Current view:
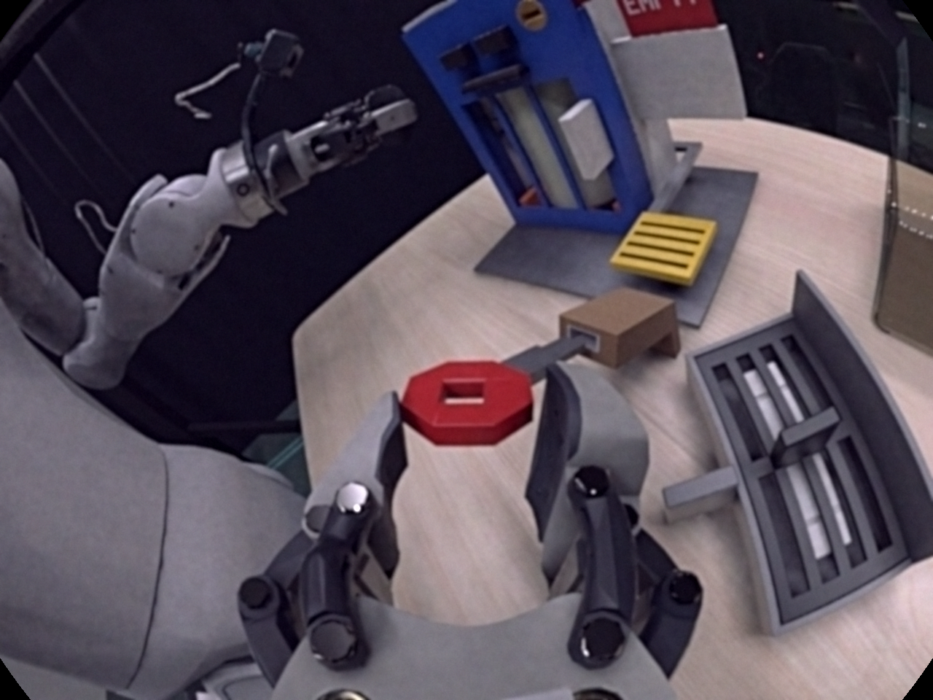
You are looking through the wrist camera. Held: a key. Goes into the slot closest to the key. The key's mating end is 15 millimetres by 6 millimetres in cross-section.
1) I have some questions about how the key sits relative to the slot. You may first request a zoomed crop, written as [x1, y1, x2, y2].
[480, 260, 650, 430]
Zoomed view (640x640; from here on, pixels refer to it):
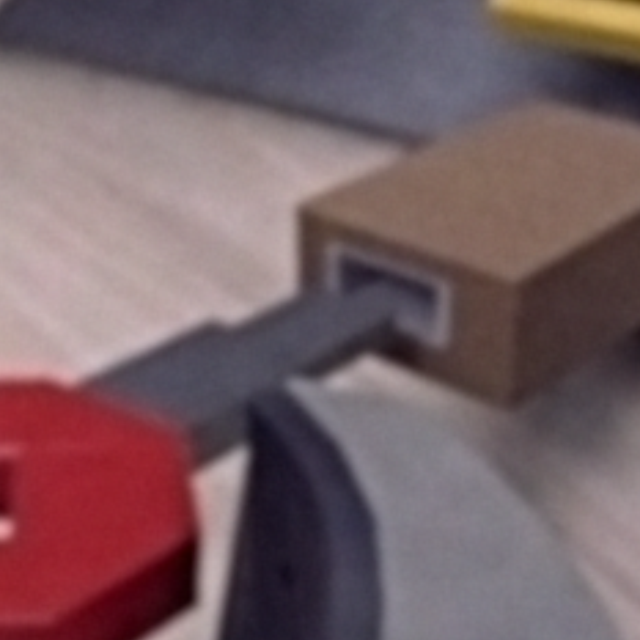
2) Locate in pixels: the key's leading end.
[362, 307]
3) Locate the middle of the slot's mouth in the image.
[386, 294]
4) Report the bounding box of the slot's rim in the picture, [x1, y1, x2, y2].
[335, 249, 440, 341]
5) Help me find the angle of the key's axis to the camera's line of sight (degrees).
38
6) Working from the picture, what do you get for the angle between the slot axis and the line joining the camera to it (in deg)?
45
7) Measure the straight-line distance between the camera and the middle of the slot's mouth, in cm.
17.6 cm
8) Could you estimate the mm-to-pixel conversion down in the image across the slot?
8.3
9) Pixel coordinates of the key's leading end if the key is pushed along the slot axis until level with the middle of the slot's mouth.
[388, 294]
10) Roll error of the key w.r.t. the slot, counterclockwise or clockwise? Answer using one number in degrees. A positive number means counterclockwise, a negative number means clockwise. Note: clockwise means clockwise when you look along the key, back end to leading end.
0
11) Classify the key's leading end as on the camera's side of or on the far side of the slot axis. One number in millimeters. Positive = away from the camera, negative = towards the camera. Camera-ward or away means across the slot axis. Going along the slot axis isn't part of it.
-0.4
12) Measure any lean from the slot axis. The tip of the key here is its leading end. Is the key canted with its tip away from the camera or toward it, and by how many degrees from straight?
Tip away from the camera, 8°
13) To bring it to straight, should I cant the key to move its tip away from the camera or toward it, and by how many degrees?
Tip toward the camera, 8°
